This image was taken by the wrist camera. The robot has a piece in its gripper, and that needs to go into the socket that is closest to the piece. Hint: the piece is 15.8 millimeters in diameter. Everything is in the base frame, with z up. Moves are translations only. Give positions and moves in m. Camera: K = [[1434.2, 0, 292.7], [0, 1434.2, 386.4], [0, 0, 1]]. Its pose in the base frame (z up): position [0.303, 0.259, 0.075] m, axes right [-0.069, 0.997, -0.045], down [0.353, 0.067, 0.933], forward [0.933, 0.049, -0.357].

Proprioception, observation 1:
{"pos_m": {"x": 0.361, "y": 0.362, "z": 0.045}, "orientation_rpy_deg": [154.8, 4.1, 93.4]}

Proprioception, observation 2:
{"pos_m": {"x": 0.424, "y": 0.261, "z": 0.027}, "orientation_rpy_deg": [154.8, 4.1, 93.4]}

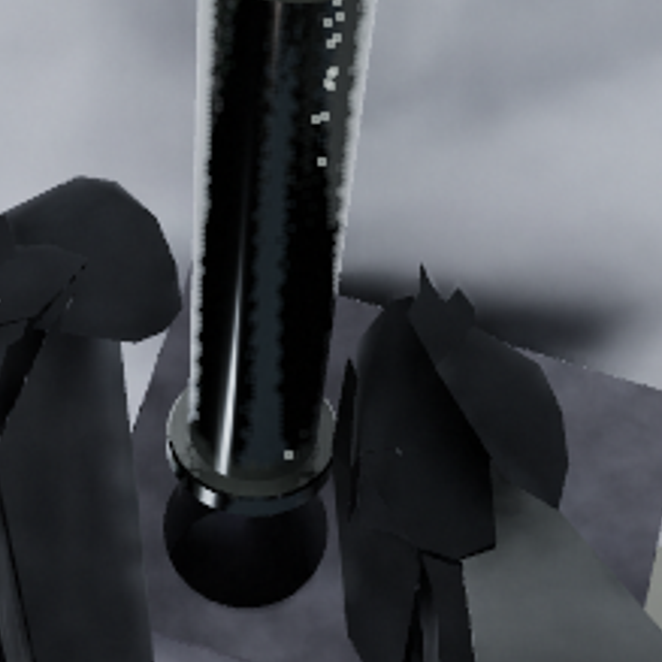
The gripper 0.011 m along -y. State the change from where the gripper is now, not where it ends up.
{"x": 0.000, "y": -0.011, "z": 0.000}
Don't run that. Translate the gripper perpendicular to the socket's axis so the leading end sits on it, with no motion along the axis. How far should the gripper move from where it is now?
{"x": 0.000, "y": 0.000, "z": 0.000}
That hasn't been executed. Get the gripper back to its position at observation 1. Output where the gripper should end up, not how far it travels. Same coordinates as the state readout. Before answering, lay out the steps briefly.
Now at {"x": 0.424, "y": 0.261, "z": 0.027}
Move by {"x": -0.063, "y": 0.101, "z": 0.018}
x: 0.424 - 0.063 = 0.361
y: 0.261 + 0.101 = 0.362
z: 0.027 + 0.018 = 0.045
Answer: {"x": 0.361, "y": 0.362, "z": 0.045}
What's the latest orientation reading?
[154.8, 4.1, 93.4]
